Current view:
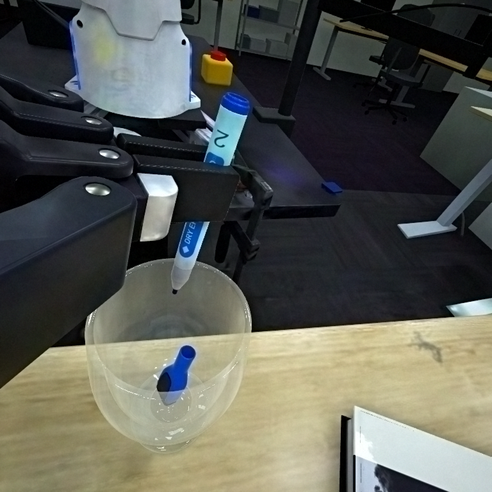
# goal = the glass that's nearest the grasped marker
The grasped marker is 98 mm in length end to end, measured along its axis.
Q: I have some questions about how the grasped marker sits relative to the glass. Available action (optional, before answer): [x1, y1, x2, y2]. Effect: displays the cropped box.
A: [0, 130, 290, 420]
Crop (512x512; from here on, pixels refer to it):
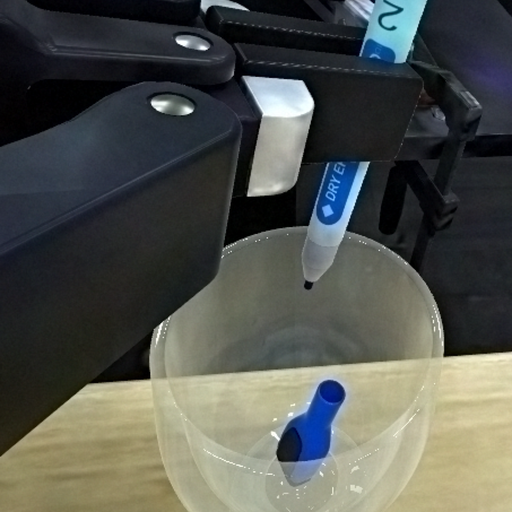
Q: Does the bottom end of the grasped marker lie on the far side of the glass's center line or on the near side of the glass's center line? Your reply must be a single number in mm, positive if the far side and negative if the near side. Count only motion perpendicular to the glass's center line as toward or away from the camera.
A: +11.7
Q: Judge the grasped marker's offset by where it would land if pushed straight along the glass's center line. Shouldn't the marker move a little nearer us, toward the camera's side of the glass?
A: Yes
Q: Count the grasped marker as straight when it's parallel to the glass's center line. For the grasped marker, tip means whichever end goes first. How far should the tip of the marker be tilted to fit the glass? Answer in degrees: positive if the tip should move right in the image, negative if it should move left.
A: +11°
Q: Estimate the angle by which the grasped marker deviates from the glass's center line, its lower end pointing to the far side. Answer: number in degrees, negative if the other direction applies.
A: -4
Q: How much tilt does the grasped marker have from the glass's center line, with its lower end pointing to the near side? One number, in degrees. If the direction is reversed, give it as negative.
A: +4
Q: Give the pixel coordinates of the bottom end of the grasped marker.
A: (307, 288)
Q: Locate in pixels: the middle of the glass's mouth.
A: (307, 325)
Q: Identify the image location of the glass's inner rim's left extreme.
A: (166, 329)
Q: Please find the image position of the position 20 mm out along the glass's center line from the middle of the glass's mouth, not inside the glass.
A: (309, 281)
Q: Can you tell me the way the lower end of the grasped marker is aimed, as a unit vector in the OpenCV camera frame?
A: [-0.36, 0.75, 0.56]
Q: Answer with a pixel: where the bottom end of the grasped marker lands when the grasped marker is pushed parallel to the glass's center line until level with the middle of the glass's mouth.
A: (307, 291)
